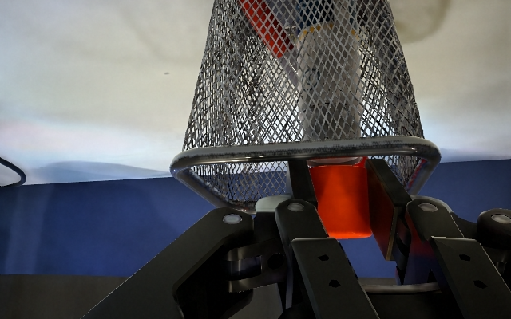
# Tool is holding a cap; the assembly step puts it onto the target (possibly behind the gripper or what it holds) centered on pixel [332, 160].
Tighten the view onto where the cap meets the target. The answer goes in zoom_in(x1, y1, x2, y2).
zoom_in(270, 130, 410, 270)
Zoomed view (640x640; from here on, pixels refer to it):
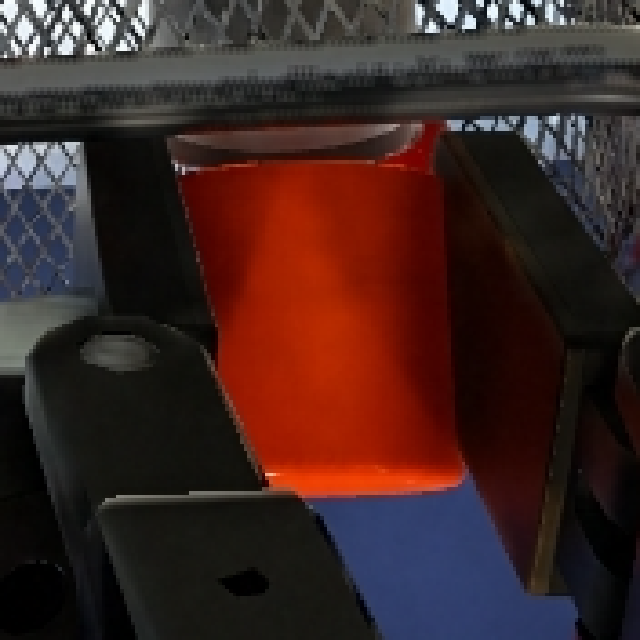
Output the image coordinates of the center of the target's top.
(286, 139)
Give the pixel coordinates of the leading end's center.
(287, 193)
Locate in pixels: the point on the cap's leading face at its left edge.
(130, 199)
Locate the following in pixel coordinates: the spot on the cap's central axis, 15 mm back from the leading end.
(295, 366)
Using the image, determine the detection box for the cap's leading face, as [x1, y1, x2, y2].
[129, 159, 448, 222]
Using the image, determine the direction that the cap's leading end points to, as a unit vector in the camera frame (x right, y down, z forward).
[0.00, -0.97, 0.23]
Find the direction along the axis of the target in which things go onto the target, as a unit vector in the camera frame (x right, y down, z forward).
[0.01, -0.96, 0.30]
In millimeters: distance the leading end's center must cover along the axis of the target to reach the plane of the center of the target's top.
5 mm
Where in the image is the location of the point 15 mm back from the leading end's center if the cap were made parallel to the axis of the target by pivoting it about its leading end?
(295, 364)
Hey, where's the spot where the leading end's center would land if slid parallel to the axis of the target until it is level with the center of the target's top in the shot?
(284, 134)
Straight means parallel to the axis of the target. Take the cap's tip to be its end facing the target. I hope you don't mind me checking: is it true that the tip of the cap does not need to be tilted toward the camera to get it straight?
Yes
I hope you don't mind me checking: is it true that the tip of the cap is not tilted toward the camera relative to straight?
No
